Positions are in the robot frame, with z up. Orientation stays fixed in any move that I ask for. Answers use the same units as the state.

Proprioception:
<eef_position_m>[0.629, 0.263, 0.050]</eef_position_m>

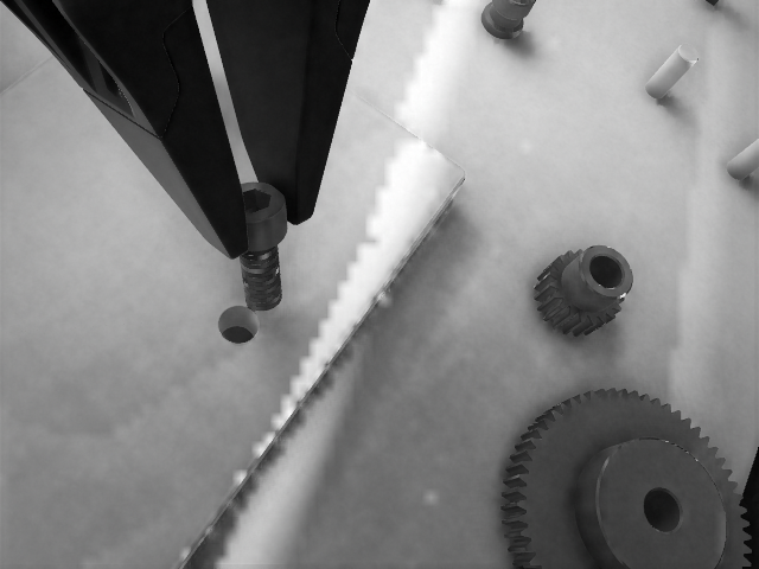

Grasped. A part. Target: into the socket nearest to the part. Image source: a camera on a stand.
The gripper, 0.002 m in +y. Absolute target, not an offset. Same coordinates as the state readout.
[0.629, 0.265, 0.050]
